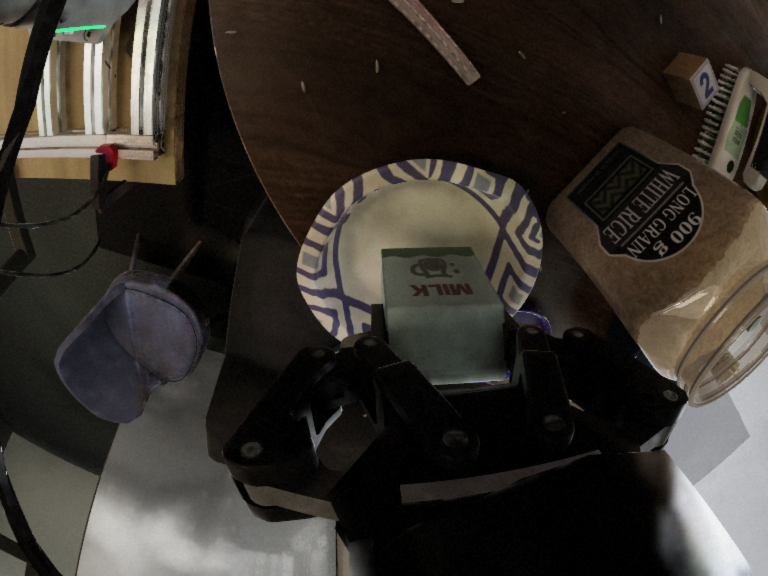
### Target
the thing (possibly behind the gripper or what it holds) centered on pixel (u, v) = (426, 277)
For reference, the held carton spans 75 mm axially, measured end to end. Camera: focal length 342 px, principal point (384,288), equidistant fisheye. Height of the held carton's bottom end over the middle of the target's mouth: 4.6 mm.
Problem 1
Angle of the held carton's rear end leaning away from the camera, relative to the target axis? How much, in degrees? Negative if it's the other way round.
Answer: -4
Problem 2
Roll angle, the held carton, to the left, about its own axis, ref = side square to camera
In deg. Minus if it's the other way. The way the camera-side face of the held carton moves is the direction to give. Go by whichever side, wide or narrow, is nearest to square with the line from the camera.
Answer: -15
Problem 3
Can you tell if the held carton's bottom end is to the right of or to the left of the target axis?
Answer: left
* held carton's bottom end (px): (423,284)
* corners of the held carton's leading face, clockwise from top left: (380,247), (470,245), (460,315), (381,318)
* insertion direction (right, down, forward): [-0.06, -0.62, 0.78]
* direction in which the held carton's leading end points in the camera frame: [-0.05, -0.56, 0.82]
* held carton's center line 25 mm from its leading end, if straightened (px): (430,312)
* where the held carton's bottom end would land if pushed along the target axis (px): (422,279)
